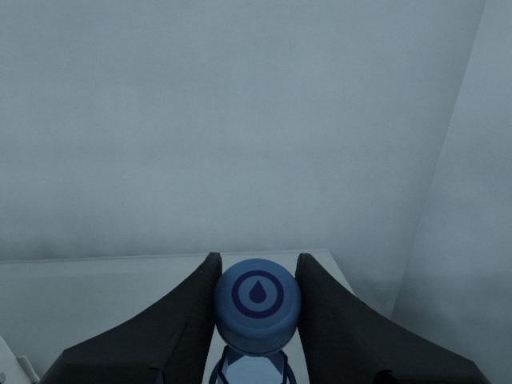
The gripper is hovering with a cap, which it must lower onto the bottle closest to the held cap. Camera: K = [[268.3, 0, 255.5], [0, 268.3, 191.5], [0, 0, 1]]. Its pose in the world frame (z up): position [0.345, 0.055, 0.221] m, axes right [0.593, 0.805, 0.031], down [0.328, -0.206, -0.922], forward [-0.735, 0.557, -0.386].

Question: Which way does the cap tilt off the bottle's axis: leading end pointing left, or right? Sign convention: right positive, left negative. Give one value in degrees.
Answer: -1

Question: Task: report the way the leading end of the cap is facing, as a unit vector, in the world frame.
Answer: [-0.23, 0.16, -0.96]

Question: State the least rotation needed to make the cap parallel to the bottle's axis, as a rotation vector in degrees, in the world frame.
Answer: [-10, -13, 0]

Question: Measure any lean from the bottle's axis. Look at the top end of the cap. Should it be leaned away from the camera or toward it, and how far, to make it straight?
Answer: Away from the camera, 16 degrees

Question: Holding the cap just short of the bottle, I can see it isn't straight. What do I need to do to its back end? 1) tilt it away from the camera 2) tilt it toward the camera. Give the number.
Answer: 1

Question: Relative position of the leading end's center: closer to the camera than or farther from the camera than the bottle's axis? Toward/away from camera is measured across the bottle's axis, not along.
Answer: Farther

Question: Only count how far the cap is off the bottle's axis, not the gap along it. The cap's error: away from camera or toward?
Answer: Away from the camera.

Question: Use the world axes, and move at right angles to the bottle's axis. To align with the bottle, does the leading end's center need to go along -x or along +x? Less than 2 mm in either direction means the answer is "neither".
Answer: +x

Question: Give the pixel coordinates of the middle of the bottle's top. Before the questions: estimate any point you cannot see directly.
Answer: (253, 364)

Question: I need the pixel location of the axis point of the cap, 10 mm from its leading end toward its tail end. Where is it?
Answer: (257, 297)

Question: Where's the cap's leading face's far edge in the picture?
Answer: (258, 275)

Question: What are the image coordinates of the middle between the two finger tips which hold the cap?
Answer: (257, 278)

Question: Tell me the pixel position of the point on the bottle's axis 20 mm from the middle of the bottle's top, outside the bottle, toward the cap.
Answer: (255, 322)

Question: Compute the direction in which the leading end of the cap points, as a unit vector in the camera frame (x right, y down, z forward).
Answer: [-0.03, 0.78, 0.63]

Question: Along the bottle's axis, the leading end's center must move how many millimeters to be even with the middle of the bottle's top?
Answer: 11.8 mm

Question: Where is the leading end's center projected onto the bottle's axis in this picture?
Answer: (254, 340)

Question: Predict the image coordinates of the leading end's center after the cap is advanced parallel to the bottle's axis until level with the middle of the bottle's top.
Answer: (255, 333)
